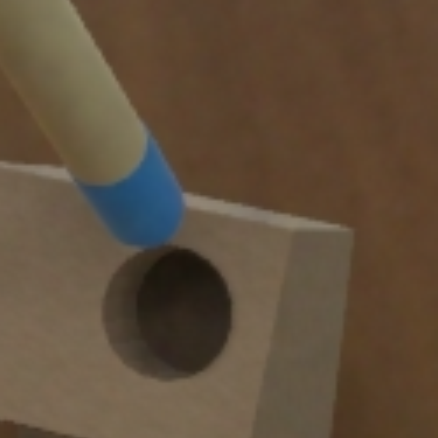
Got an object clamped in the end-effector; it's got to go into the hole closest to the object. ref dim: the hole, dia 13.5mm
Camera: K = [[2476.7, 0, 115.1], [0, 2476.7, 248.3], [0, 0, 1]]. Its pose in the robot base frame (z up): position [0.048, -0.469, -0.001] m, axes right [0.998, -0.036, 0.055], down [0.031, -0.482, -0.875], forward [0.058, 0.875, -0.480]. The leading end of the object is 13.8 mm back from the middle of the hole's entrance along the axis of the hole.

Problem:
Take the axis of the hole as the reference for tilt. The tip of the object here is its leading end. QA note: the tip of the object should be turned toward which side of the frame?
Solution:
Left
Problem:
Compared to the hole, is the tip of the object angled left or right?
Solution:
Right.
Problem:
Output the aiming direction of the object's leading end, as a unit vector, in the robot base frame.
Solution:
[0.35, 0.53, -0.77]
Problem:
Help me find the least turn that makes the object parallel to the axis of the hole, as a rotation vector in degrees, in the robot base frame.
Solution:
[25, -6, 7]
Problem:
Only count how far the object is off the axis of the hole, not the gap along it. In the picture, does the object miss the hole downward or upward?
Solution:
It misses upward in the picture.
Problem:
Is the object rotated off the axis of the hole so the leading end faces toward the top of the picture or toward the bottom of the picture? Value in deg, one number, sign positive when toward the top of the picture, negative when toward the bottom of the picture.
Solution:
-26
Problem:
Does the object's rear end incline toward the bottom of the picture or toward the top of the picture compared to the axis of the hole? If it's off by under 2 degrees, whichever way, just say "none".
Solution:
up
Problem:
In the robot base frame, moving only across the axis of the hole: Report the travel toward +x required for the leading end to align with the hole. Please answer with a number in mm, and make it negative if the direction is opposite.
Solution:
-2
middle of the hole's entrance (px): (167, 313)
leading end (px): (150, 220)
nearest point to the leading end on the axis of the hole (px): (129, 318)
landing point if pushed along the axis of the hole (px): (187, 220)
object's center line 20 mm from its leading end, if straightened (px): (89, 219)
